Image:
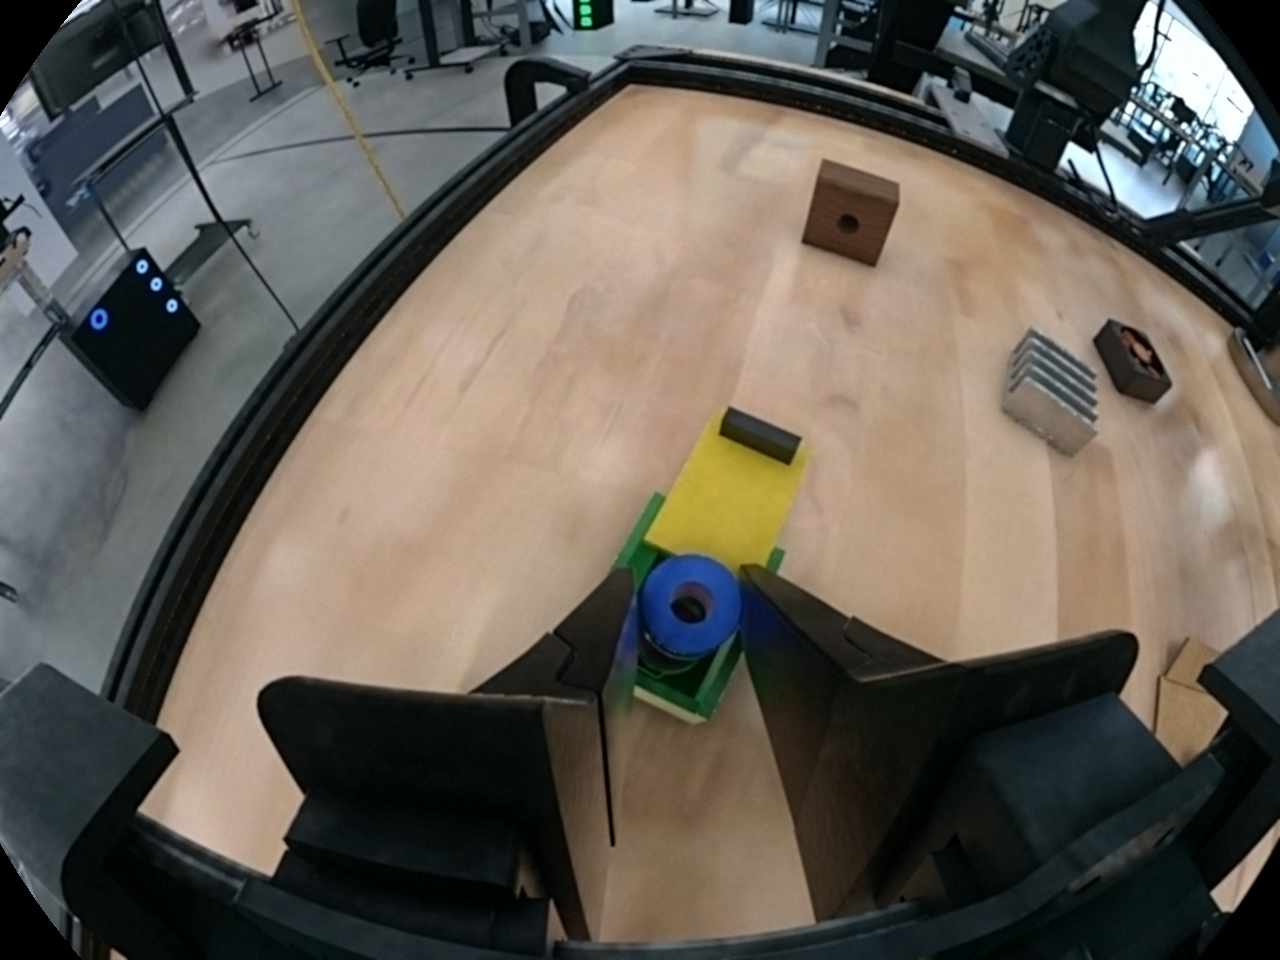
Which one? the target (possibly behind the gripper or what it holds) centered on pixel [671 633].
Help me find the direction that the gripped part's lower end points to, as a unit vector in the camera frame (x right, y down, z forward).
[0.02, 0.42, 0.91]

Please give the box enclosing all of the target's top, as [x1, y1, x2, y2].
[633, 597, 709, 670]

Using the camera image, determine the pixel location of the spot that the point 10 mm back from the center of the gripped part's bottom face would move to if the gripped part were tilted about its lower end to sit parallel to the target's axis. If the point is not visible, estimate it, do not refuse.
[690, 603]

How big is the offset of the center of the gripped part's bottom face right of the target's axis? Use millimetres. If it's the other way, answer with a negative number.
2.4

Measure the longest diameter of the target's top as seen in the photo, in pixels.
76 px

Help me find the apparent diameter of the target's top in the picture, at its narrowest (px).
72 px

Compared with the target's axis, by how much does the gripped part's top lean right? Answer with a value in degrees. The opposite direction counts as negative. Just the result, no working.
-1

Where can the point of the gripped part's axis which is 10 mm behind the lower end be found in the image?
[690, 606]

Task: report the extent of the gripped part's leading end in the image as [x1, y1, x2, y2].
[641, 571, 731, 659]

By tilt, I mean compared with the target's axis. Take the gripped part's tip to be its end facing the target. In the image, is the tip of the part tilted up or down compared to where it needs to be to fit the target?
up

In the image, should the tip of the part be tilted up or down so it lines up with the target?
down

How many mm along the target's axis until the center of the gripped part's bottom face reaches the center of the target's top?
Can't tell exactly from nearly end-on: roughly 15 to 29 mm. A side view would help.

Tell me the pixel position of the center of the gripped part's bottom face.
[686, 614]

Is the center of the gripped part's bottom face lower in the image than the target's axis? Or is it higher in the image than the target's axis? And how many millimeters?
Higher, 0.7 mm

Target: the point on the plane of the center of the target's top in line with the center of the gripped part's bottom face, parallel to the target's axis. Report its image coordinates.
[681, 630]

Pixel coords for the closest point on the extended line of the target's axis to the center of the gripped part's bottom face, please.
[675, 618]
